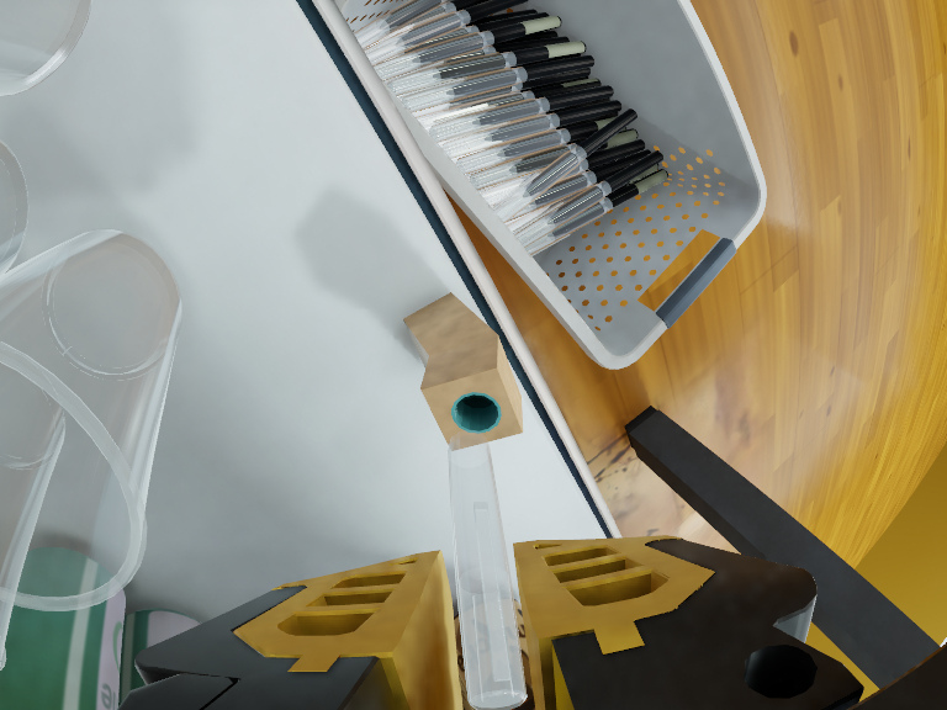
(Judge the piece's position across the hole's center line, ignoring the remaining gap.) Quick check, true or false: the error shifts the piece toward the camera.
False

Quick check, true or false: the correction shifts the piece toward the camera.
True

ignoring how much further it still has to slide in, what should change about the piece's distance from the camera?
make it closer

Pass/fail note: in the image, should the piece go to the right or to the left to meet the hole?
To the right

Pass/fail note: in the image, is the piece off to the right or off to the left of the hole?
Off to the left

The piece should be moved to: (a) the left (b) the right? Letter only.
b

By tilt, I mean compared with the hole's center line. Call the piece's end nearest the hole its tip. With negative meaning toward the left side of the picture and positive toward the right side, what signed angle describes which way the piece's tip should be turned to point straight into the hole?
+8°
